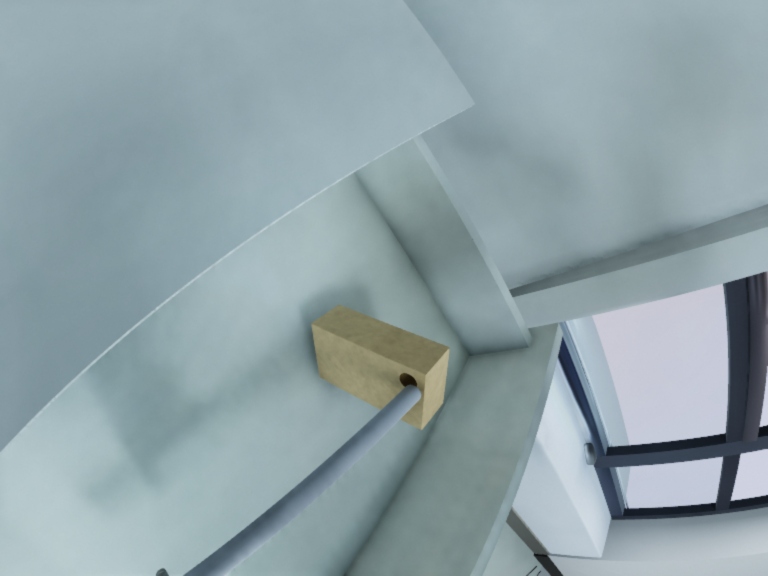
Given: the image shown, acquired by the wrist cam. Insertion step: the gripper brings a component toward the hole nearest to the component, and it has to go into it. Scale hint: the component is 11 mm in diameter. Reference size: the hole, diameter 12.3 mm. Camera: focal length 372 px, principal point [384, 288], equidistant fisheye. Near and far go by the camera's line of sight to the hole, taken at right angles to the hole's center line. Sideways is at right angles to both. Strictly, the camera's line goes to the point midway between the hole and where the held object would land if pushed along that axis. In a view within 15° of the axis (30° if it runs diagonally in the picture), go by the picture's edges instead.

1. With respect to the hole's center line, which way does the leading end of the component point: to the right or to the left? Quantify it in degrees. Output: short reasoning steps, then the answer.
Leading end at [414, 390]
50 mm back along its center line: [358, 445]
If it were straight, that would be at [363, 447]
The difference has a component of 4.7 px to the left
At about 1.93 px/mm, that's 4.7 / 1.93 = 2.4 mm
Its tail end leans asin(2.4 / 50) = 3° that way, so its leading end points to the right
Answer: 3° right

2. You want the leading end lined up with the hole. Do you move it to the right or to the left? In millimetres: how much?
6.6 mm left

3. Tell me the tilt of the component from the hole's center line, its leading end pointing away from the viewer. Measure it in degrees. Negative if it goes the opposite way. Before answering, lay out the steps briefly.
If it were straight, the component would be seen about 52° from end-on
It's seen about 56° from end-on
Its tail end leans 56 - 52 = 4° away from the viewer, so its leading end points toward the viewer
Answer: -4
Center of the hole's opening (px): [408, 381]
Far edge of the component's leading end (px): [411, 394]
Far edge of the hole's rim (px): [404, 386]
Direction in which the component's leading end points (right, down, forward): [0.63, -0.42, 0.65]
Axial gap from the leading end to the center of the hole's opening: 1.7 mm
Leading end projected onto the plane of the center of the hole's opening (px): [416, 389]
